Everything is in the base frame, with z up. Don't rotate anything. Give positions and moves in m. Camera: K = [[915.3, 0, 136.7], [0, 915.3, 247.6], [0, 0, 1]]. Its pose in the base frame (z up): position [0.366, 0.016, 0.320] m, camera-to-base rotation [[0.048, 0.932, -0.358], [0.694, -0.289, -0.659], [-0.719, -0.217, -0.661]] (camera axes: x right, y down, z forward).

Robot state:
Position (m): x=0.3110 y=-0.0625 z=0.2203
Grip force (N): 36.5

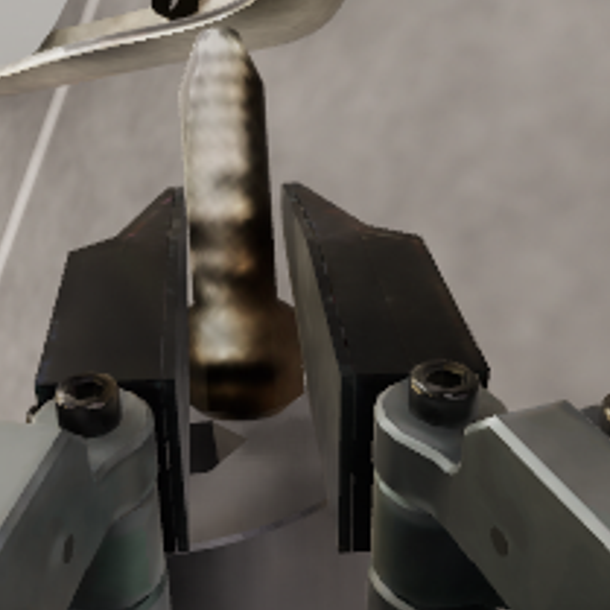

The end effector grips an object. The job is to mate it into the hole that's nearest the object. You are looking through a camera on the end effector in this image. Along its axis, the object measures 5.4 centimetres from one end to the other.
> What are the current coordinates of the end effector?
x=0.3110 y=-0.0625 z=0.2203
